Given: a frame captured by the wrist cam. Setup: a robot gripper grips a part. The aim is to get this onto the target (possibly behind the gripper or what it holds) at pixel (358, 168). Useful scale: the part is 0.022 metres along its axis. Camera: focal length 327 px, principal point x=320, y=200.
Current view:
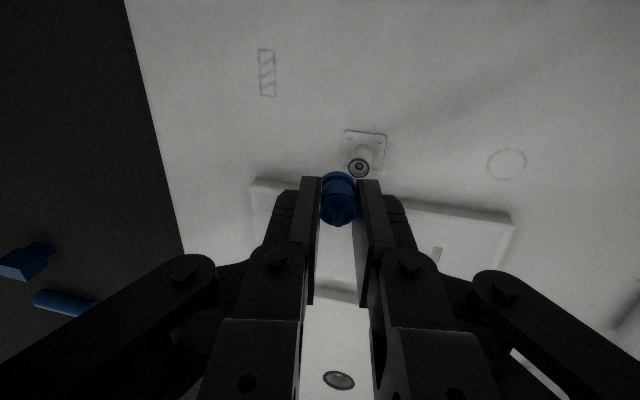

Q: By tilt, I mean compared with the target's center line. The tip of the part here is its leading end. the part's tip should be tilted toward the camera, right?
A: yes

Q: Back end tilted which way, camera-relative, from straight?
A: Toward the camera.

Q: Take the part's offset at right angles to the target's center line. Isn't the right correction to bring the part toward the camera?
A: Yes

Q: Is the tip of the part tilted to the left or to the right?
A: The tip is tilted to the left.

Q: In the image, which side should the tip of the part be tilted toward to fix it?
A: Right

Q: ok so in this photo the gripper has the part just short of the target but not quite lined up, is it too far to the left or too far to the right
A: too far to the left

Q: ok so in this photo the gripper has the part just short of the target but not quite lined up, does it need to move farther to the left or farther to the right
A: farther to the right
